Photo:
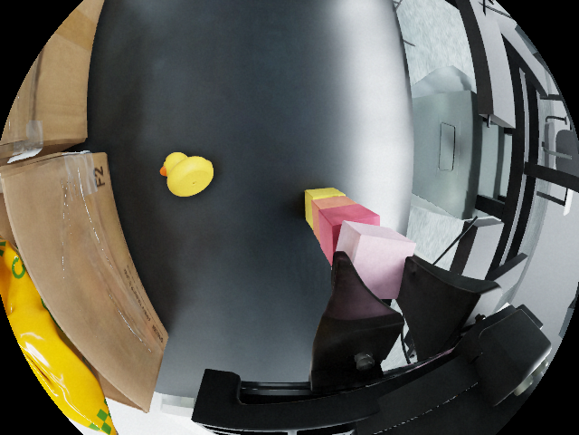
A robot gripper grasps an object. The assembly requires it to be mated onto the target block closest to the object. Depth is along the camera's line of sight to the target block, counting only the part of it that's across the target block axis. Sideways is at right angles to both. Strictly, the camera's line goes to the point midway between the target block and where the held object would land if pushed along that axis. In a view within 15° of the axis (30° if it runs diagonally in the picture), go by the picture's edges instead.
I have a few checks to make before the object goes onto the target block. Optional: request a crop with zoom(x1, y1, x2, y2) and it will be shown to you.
zoom(310, 190, 410, 290)
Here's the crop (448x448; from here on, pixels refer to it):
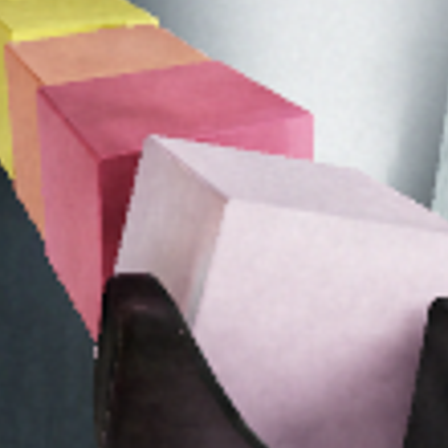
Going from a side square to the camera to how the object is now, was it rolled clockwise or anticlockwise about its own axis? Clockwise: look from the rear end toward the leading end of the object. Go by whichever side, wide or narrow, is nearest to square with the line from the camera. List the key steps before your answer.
Across its leading end, its midline runs from [199, 370] to [257, 150]
Square to the camera, that would run from [145, 346] to [311, 179]
So it's rolled about 34° anticlockwise
Answer: Anticlockwise
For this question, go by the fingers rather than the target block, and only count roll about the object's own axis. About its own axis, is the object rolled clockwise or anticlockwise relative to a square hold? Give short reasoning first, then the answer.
Across its leading end, its midline runs from [199, 370] to [257, 150]
Square in the fingers, that would run from [218, 370] to [237, 148]
So it's rolled about 10° clockwise
Answer: Clockwise
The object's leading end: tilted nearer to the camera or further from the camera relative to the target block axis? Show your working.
Leading end at [229, 264]
30 mm back along its center line: [310, 348]
If it were straight, that would be at [333, 375]
The difference has a component of 31.5 px nearer to the camera
At about 5.36 px/mm, that's 31.5 / 5.36 = 5.9 mm
Its rear end leans asin(5.9 / 30) = 11° that way, so its leading end points further from the camera
Answer: Further
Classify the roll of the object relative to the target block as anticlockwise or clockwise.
Clockwise
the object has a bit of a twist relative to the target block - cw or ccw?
cw
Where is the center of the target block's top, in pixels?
[211, 239]
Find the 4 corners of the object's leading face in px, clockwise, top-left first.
[144, 131], [360, 168], [299, 379], [90, 359]
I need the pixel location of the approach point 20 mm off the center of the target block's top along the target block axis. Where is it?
[272, 302]
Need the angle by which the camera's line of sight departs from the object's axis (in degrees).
28°
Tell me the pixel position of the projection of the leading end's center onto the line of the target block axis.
[234, 262]
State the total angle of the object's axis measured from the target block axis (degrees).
11°
